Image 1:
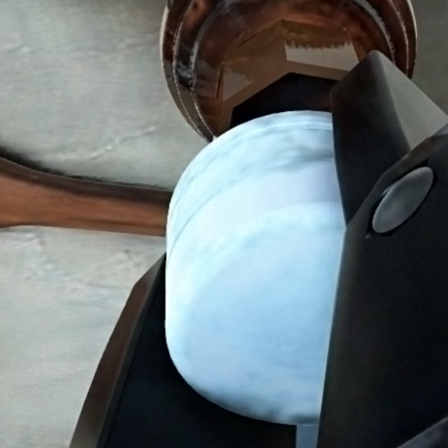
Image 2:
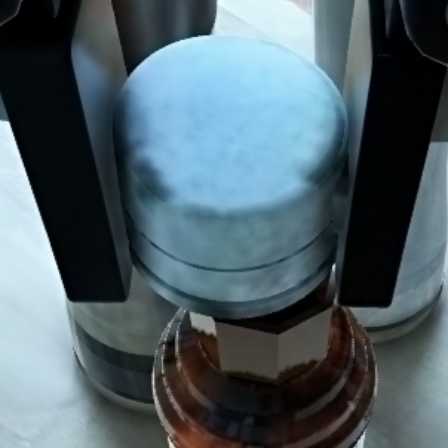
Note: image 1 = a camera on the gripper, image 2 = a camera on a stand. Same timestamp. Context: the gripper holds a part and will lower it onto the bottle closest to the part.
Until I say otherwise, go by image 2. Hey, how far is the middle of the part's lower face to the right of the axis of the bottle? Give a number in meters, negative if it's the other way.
-0.0039

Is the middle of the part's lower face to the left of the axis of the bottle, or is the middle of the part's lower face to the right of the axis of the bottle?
Left

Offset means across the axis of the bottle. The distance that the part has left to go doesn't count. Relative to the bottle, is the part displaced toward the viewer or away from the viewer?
Toward the viewer

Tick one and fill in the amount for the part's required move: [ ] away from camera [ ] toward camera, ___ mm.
Away from camera, 1.1 mm

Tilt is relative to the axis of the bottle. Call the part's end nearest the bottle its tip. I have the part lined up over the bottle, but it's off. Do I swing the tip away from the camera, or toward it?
Toward the camera.

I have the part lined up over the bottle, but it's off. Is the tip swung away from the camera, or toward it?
Away from the camera.
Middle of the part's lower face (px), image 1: [297, 222]
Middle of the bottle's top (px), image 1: [306, 150]
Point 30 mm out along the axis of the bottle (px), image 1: [330, 298]
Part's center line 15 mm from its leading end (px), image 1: [313, 305]
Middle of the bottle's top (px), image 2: [264, 265]
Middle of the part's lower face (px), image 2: [235, 225]
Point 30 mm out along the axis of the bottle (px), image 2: [262, 115]
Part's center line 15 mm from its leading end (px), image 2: [232, 151]
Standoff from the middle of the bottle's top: 0.0110 m
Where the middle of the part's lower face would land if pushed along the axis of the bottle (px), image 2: [238, 271]
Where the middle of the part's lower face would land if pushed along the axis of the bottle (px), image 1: [292, 176]

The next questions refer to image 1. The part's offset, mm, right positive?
-2.2 mm

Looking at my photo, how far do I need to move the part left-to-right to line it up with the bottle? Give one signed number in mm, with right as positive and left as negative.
+2.2 mm

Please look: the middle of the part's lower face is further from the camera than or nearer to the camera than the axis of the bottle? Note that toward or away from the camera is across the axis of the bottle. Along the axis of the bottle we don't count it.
Further

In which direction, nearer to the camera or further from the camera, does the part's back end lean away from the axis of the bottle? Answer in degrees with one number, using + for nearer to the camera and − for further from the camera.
-1
